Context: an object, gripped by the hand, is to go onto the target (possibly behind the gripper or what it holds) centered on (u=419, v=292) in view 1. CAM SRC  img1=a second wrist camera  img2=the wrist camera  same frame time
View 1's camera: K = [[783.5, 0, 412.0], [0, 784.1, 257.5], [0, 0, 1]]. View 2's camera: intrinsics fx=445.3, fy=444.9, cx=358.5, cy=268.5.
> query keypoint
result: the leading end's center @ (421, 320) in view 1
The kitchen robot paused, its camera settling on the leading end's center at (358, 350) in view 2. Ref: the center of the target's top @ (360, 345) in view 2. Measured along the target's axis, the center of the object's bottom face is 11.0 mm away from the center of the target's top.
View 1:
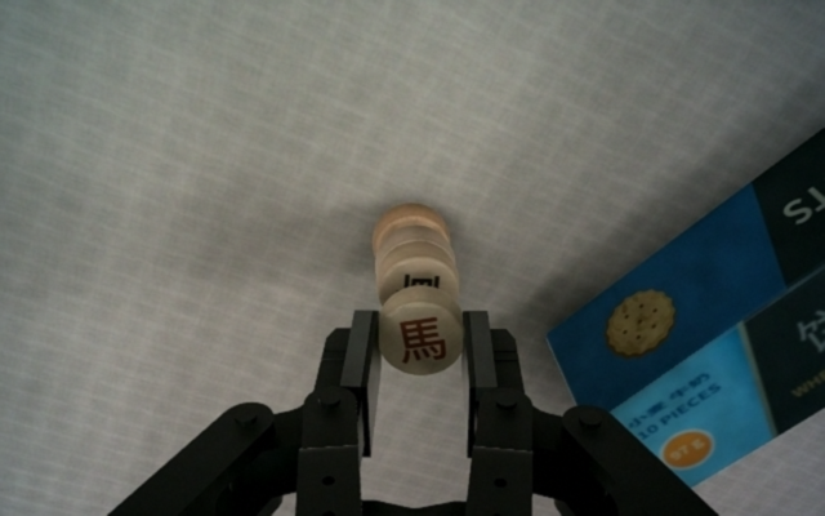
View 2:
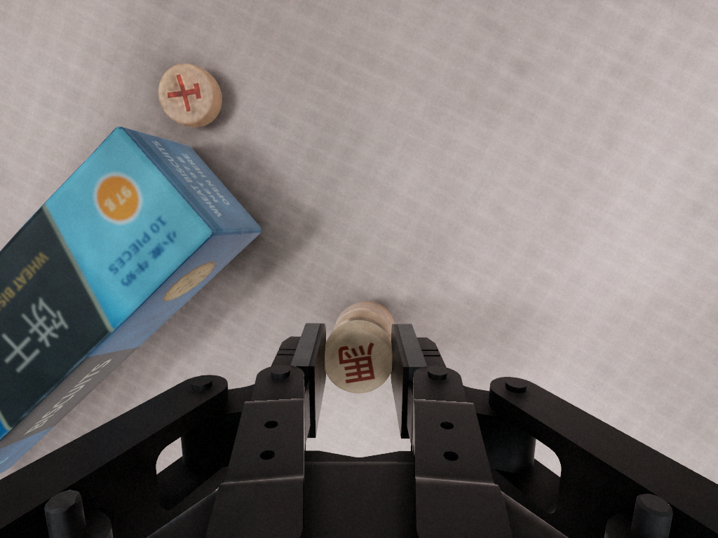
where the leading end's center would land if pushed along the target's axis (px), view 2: (361, 340)

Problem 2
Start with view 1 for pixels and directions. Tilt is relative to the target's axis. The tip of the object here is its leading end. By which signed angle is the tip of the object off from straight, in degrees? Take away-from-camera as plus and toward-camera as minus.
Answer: +4°
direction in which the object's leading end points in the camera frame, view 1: [0.02, -0.47, 0.88]

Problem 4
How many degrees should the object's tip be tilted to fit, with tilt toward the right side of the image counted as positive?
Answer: -5°

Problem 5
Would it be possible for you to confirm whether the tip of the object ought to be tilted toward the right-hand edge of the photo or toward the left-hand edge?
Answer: It ought to be tilted toward the left-hand edge.
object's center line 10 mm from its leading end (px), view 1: (420, 340)

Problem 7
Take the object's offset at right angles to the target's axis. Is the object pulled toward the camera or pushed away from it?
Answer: pushed

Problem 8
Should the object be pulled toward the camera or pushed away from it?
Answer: pulled
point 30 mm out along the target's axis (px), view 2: (351, 377)
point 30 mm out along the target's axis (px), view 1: (428, 355)

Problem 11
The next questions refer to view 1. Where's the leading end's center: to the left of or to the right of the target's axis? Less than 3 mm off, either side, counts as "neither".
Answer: neither
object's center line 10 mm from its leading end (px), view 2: (358, 362)
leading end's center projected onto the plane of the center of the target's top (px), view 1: (418, 299)
